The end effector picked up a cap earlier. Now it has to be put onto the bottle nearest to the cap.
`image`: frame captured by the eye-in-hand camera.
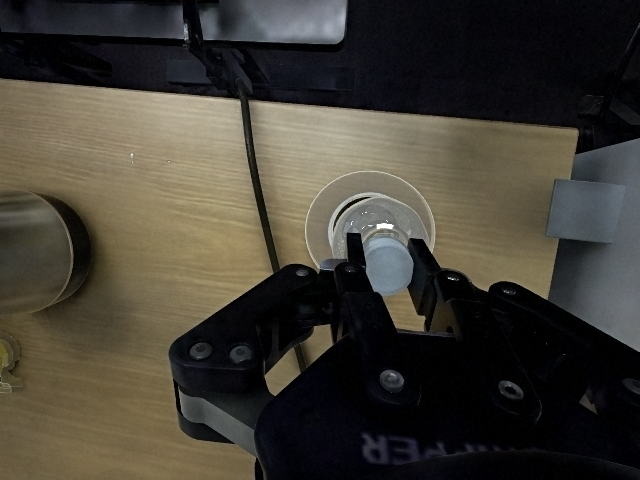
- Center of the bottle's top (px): (385, 253)
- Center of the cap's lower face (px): (382, 262)
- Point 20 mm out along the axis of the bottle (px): (389, 258)
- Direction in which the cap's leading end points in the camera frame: [0.03, -0.26, 0.97]
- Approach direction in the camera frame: [0.11, -0.08, 0.99]

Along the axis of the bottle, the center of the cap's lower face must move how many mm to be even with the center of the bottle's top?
Can't tell exactly when looking along the axis: roughly 0 to 13 mm. A side view would settle it.
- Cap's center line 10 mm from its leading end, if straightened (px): (383, 265)
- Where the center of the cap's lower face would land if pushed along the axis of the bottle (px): (381, 261)

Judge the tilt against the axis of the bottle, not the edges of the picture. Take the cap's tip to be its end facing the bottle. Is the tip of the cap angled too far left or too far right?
Too far left

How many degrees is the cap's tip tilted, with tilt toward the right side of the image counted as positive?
-5°

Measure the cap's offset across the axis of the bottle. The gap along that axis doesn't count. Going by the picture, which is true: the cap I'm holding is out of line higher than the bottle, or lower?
lower

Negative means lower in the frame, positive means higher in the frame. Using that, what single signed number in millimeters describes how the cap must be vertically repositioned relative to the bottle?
+4.0 mm

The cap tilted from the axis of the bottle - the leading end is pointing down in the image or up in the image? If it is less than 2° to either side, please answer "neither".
Up
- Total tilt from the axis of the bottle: 11°
